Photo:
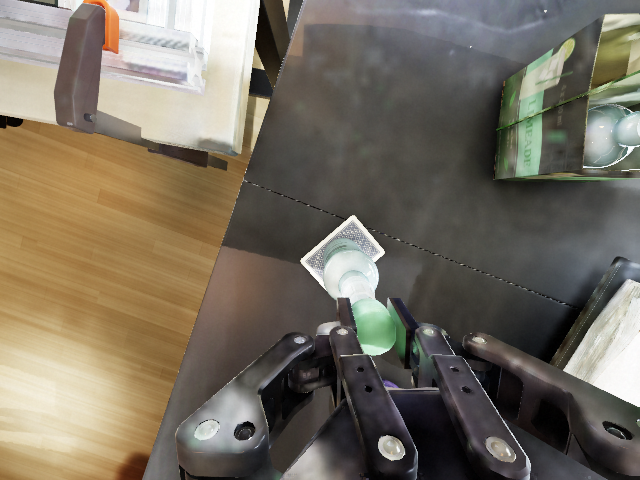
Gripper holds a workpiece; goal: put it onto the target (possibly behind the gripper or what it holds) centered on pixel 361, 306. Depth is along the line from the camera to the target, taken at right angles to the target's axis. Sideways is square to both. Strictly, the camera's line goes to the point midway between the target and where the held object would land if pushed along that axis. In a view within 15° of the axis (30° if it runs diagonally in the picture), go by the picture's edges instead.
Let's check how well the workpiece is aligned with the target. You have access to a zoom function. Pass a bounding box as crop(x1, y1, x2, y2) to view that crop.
crop(310, 250, 410, 350)
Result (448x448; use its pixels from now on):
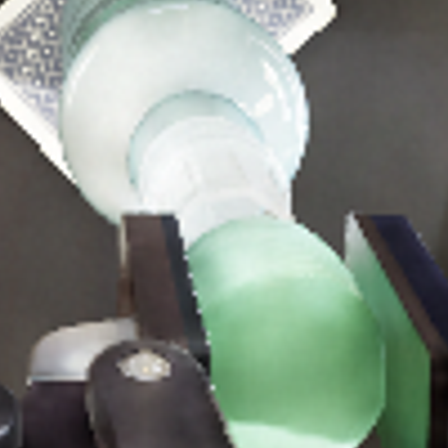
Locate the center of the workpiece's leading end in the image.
(255, 303)
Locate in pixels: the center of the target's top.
(232, 251)
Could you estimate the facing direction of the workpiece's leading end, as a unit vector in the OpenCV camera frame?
[0.00, -0.10, 1.00]
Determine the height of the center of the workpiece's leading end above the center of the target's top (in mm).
14 mm
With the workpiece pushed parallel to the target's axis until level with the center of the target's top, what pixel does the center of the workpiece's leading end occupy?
(239, 262)
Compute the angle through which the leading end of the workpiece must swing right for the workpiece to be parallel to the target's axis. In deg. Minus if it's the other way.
1.2
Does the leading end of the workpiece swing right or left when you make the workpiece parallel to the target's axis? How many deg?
right, 1.2°
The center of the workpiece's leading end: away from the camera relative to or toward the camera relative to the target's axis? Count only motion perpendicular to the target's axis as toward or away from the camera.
away
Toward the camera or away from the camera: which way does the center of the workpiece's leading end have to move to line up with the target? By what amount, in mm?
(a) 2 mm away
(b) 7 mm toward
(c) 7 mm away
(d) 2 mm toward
d
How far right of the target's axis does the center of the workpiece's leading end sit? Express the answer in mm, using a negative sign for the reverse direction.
0
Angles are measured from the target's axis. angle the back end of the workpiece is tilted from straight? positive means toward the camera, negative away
+2.8°
